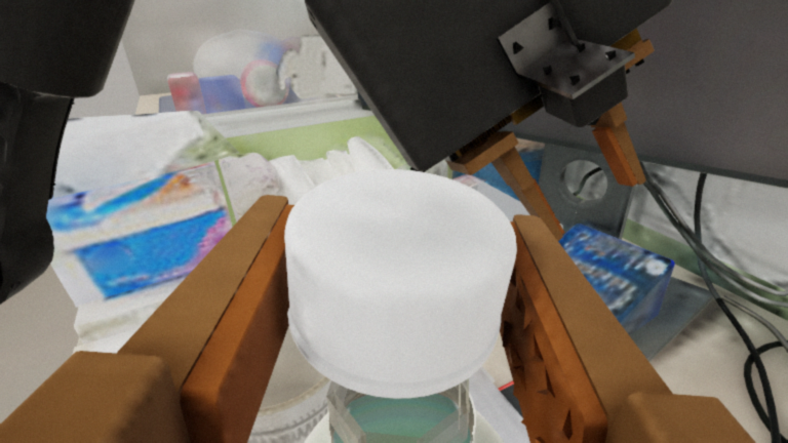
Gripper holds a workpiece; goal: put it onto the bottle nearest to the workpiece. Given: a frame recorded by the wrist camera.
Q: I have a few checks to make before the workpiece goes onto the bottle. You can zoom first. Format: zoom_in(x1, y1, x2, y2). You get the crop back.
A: zoom_in(220, 63, 600, 443)
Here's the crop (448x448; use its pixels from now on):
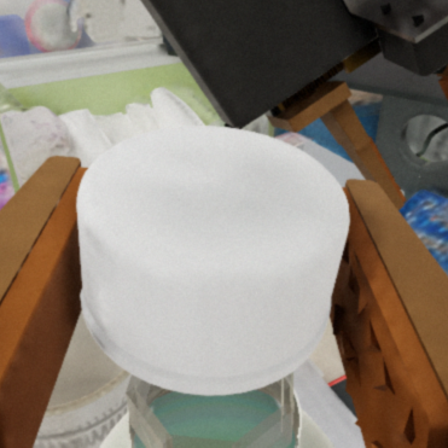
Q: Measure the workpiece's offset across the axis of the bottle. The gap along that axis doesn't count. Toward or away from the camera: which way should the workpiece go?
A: Away from the camera
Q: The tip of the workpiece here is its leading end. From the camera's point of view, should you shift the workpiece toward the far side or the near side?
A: The far side
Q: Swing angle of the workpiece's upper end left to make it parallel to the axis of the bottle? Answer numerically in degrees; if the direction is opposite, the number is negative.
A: 5
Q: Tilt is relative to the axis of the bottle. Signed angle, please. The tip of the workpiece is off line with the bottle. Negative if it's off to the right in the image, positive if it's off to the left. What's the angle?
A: 5°
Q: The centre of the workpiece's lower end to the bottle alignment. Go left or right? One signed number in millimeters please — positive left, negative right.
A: -0.5
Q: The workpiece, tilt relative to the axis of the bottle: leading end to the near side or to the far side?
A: Far side
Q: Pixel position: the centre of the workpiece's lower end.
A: (205, 287)
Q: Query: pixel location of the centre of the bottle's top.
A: (212, 372)
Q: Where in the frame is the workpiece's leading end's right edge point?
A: (324, 291)
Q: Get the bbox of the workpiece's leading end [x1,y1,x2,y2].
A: [81, 215, 327, 398]
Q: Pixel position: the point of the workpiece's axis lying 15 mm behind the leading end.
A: (214, 189)
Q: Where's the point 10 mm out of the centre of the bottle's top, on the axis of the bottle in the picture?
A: (210, 321)
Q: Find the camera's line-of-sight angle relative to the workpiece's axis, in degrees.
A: 45°
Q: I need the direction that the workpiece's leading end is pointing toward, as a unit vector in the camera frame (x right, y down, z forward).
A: [-0.07, 0.83, 0.55]
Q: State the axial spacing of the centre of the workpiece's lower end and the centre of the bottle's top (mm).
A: 17.2 mm
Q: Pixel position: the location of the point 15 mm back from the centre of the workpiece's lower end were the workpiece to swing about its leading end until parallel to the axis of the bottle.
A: (201, 183)
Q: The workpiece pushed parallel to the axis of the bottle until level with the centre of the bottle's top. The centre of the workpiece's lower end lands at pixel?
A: (208, 381)
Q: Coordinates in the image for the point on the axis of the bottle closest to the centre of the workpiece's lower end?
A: (209, 279)
